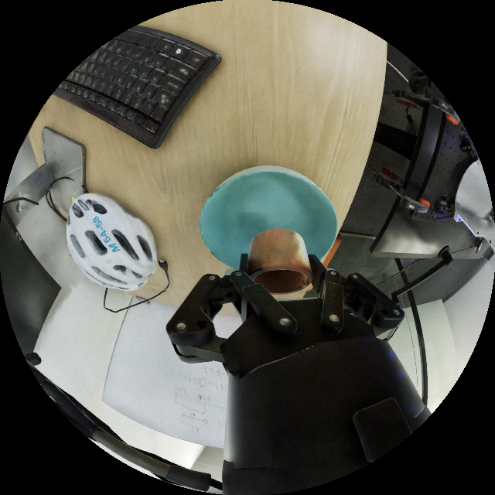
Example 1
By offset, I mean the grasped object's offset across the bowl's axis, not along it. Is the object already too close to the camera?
Yes

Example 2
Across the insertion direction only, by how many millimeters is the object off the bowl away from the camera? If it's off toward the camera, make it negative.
-10 mm

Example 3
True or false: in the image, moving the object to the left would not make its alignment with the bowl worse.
True

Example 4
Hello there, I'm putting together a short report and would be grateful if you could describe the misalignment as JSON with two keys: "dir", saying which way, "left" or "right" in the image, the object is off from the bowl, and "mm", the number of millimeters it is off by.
{"dir": "right", "mm": 9}

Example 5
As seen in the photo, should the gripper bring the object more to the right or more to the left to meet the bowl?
It should bring it more to the left.

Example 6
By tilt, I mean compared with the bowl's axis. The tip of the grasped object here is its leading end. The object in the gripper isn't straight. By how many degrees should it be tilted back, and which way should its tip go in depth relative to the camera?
5.8°, tip away from the camera

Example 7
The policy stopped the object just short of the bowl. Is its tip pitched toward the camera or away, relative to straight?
Its tip is pitched toward the camera.

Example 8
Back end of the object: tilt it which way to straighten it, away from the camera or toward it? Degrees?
Toward the camera, 5.8°
